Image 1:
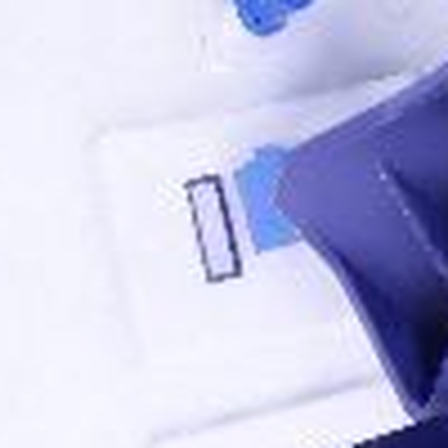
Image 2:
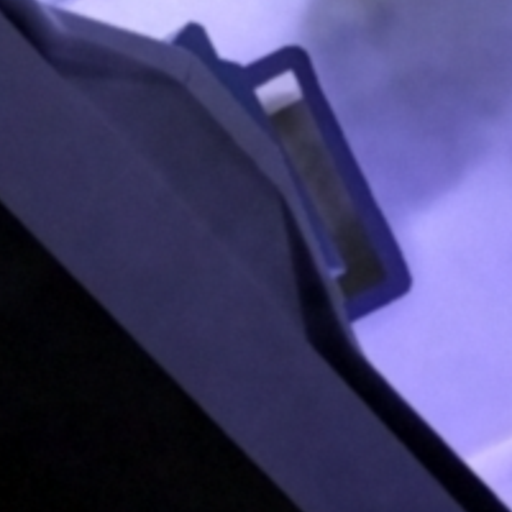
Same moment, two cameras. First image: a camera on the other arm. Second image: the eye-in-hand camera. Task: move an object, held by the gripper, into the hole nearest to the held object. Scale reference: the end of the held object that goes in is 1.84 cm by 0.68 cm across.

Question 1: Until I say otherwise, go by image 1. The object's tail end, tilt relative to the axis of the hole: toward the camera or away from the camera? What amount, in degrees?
Away, 0.4°
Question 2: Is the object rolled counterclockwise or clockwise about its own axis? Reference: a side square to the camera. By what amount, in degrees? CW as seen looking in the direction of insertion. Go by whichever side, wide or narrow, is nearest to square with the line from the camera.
Clockwise, 10.9°
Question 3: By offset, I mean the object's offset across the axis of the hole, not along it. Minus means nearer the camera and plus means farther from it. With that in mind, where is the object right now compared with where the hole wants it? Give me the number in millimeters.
+0.9 mm
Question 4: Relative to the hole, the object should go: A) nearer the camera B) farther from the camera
A
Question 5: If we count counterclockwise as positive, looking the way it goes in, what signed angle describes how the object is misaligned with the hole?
2.8°
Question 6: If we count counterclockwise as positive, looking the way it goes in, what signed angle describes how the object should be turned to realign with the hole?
-2.8°
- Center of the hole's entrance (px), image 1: [214, 228]
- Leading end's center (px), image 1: [255, 210]
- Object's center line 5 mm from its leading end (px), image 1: [269, 202]
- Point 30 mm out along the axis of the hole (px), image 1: [297, 175]
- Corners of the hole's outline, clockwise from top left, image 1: [190, 186], [216, 181], [236, 269], [211, 275]
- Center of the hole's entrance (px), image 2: [300, 192]
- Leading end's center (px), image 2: [257, 186]
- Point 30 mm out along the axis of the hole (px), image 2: [146, 164]
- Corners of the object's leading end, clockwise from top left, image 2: [170, 106], [240, 62], [348, 269], [275, 312]
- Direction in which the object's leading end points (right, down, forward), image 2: [0.45, 0.08, 0.89]
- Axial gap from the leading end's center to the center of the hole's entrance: 13.0 mm
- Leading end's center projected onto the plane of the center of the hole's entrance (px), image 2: [319, 197]
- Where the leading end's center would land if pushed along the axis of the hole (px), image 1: [219, 232]
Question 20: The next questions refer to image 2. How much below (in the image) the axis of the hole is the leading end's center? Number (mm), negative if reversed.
+0.2
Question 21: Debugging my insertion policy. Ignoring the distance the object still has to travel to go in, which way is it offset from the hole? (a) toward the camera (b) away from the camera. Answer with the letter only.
a
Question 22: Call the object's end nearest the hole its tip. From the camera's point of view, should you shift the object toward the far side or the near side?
The far side
